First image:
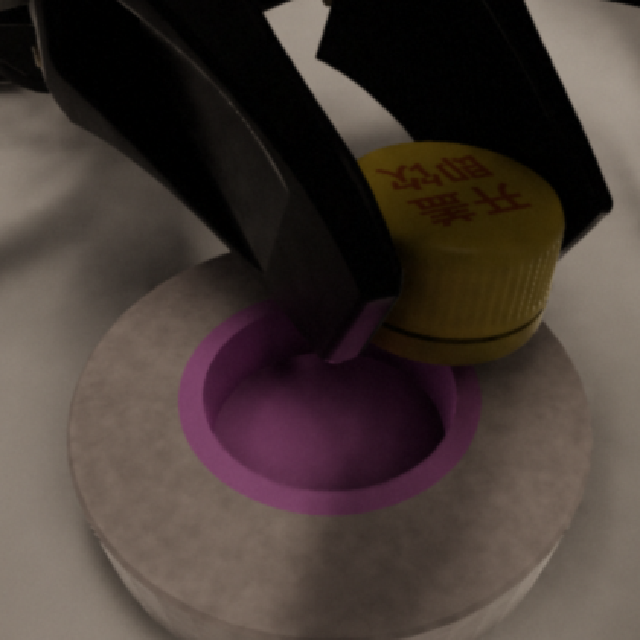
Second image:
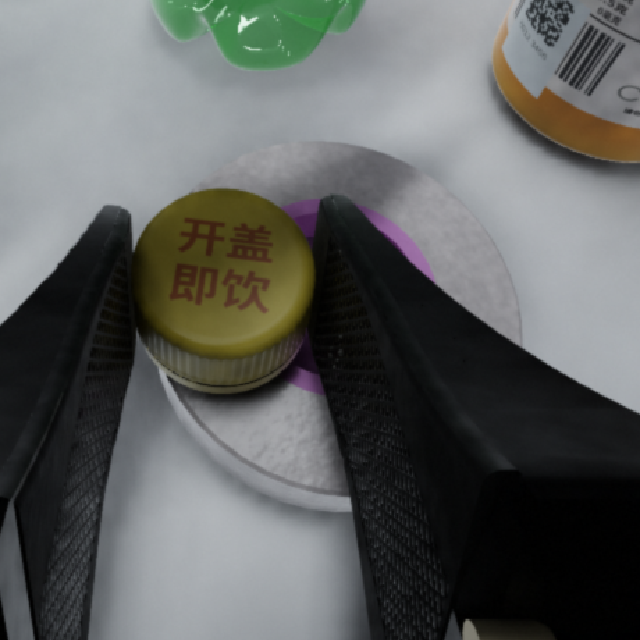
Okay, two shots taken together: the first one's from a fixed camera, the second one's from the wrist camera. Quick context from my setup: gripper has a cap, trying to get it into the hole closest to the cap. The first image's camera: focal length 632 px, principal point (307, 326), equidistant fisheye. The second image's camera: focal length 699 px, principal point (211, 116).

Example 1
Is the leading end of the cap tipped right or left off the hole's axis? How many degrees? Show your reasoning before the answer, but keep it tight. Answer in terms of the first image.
Leading end at (438, 289)
10 mm back along its center line: (447, 231)
If it were straight, that would be at (446, 230)
The difference has a component of 1.4 px right
At about 7.42 px/mm, that's 1.4 / 7.42 = 0.2 mm
Its tail end leans asin(0.2 / 10) = 1° that way, so its leading end points left
So: 1° left
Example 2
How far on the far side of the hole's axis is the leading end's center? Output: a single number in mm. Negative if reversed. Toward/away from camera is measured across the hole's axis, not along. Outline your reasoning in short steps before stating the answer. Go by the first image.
The first image: leading end at (438, 289), hole at (329, 384)
The second image: leading end at (221, 306), hole at (333, 289)
Let g be the gap along the axis, d the offset away from the first image's camera, and s the offset to the right in the first image
s ≈ 13.6 mm
In the first image it looks 13.5 mm out along the axis: 0.68 g + 0.73 d - 0.09 s = 13.5
In the second image it looks -10.3 mm out along the axis: 0.43 g - 0.88 d + 0.21 s = -10.3
Solving: g = 3.7 mm, d = 16.7 mm
So: +16.7
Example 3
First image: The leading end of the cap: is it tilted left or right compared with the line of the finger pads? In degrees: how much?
1° left
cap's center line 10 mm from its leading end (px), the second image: (222, 281)
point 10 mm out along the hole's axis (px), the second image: (342, 265)
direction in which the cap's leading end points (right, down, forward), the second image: [-0.01, 0.62, 0.78]
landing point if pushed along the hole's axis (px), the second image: (221, 314)
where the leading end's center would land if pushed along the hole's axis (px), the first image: (435, 309)
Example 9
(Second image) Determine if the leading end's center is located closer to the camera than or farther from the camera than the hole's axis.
closer
